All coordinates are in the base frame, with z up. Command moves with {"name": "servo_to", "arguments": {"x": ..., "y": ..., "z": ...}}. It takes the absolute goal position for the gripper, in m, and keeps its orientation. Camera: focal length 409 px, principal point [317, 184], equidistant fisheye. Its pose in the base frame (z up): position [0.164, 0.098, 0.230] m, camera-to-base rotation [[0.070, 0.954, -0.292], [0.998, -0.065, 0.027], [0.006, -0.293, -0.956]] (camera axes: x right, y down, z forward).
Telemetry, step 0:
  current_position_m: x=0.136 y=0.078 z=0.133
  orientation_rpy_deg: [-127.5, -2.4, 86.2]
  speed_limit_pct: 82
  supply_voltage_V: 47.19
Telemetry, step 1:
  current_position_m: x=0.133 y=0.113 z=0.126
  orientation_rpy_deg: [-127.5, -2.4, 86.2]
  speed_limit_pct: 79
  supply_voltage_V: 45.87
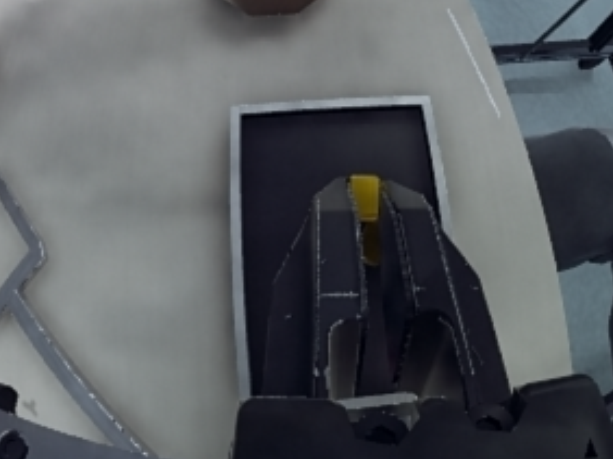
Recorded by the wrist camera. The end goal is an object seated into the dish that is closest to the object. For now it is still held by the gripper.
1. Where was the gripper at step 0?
x=0.136 y=0.078 z=0.133
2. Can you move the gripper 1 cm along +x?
{"name": "servo_to", "arguments": {"x": 0.143, "y": 0.113, "z": 0.126}}
